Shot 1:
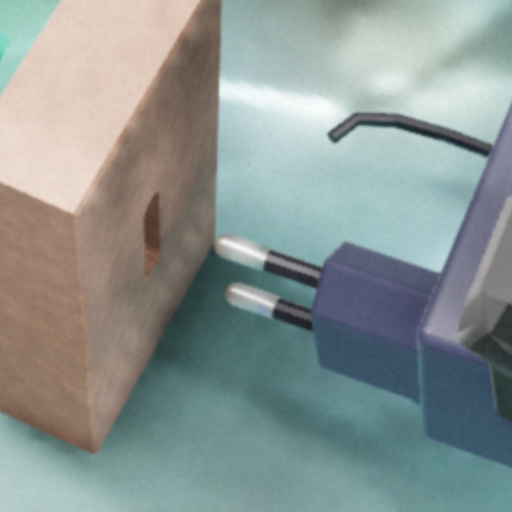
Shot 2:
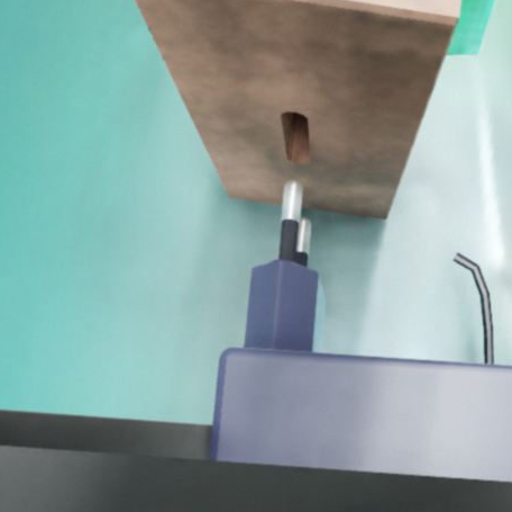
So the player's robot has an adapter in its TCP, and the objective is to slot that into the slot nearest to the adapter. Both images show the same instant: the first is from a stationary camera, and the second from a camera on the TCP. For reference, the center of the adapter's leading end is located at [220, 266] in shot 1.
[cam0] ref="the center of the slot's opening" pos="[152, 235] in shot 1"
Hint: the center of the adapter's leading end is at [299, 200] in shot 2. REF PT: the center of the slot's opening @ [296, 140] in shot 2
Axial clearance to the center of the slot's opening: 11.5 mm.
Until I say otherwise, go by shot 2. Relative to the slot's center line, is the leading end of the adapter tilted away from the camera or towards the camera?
Away

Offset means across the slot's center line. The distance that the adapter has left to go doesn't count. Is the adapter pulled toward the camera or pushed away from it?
pushed

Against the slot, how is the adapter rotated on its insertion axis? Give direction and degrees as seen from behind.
Anticlockwise 5°

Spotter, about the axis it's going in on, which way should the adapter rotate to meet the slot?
Clockwise

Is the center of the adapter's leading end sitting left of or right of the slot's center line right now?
Right

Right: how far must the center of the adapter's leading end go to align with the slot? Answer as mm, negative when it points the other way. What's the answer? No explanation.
-2.2

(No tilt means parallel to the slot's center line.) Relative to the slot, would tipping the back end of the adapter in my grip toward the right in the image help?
No

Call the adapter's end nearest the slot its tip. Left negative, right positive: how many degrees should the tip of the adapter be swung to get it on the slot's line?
2°
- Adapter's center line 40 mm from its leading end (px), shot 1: [452, 346]
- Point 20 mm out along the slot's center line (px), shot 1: [264, 284]
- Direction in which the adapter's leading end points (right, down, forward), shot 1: [-0.93, -0.31, 0.21]
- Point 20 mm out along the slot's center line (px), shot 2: [285, 231]
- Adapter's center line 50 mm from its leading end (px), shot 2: [279, 425]
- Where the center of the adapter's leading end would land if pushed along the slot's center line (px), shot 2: [305, 150]
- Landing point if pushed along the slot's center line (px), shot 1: [157, 238]
